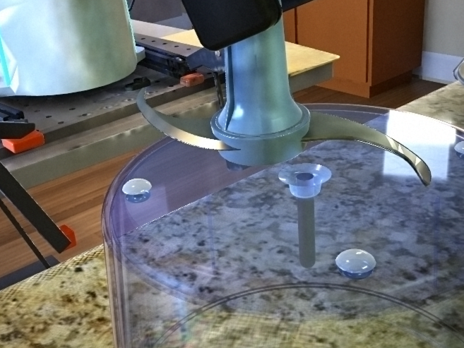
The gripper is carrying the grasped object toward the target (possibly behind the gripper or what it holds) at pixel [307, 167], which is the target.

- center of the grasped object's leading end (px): [261, 145]
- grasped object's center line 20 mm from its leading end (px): [257, 82]
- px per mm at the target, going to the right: 3.6
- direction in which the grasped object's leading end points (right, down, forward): [0.11, 0.88, 0.45]
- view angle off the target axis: 64°
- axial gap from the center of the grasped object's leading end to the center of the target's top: 3.0 mm

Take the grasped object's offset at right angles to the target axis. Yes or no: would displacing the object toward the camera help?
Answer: Yes

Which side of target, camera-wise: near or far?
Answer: Far.

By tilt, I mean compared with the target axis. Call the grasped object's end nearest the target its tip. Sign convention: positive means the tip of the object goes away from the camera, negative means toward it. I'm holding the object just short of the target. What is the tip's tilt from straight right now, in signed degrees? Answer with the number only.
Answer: 3

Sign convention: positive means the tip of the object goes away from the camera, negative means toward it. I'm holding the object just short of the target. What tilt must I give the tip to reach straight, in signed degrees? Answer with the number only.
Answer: -3
